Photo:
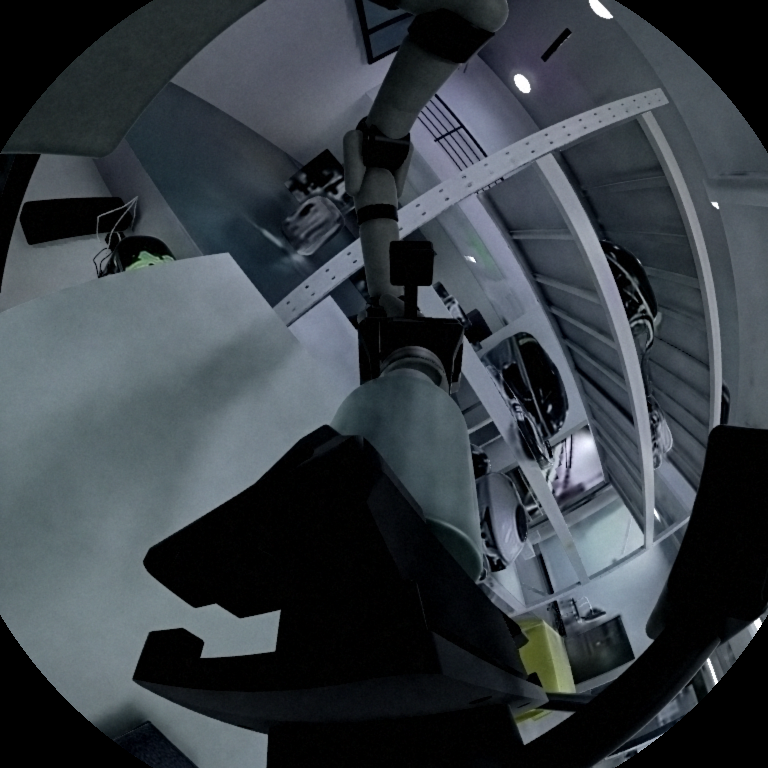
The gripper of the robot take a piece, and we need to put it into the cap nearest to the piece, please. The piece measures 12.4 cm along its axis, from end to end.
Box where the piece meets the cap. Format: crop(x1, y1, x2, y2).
crop(340, 330, 500, 490)
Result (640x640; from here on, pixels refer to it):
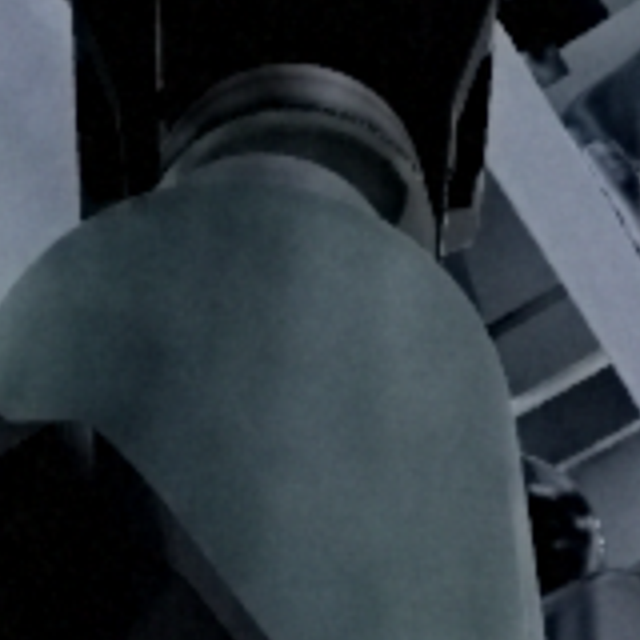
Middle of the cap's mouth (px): [290, 248]
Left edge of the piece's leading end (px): [138, 267]
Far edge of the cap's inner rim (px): [290, 365]
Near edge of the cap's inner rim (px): [290, 120]
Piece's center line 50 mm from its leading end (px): [235, 456]
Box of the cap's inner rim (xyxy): [156, 122, 423, 364]
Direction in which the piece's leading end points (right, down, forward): [0.14, -0.44, 0.89]
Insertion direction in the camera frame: [0.07, -0.40, 0.91]
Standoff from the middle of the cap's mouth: 14 mm
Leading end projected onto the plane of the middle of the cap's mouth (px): [265, 236]
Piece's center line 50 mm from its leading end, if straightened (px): [261, 445]
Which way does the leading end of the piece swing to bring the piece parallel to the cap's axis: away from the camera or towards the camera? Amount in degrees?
Away, 2°
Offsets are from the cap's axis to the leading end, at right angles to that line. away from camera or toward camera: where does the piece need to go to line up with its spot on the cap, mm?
away from camera, 2 mm
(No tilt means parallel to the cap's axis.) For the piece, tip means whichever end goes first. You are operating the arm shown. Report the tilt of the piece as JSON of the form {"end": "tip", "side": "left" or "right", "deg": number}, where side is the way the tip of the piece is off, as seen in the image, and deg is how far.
{"end": "tip", "side": "right", "deg": 4}
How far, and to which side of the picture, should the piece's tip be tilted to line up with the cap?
4° to the left
